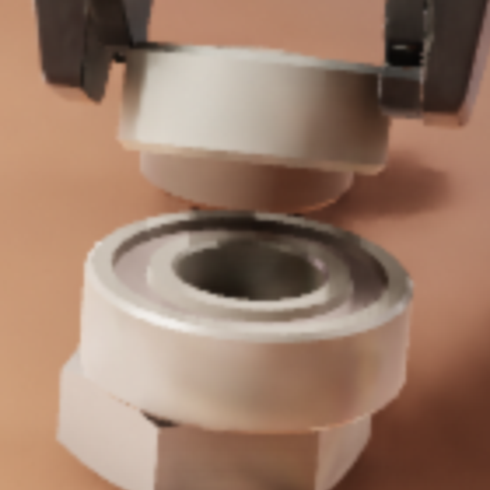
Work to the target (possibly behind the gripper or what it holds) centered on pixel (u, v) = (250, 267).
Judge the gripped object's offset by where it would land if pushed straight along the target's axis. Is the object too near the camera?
No
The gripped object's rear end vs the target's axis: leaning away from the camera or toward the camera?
Away
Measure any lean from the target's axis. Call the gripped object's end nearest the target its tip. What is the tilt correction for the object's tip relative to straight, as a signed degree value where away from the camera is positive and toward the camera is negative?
+20°
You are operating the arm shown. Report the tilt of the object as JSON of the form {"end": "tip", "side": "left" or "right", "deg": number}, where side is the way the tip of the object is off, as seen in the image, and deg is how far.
{"end": "tip", "side": "left", "deg": 2}
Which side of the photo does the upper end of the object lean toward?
The right.
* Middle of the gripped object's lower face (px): (251, 161)
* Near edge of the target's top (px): (246, 332)
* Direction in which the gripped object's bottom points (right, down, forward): [-0.10, 0.99, 0.04]
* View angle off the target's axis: 68°
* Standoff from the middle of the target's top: 6.8 mm
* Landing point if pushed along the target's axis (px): (245, 258)
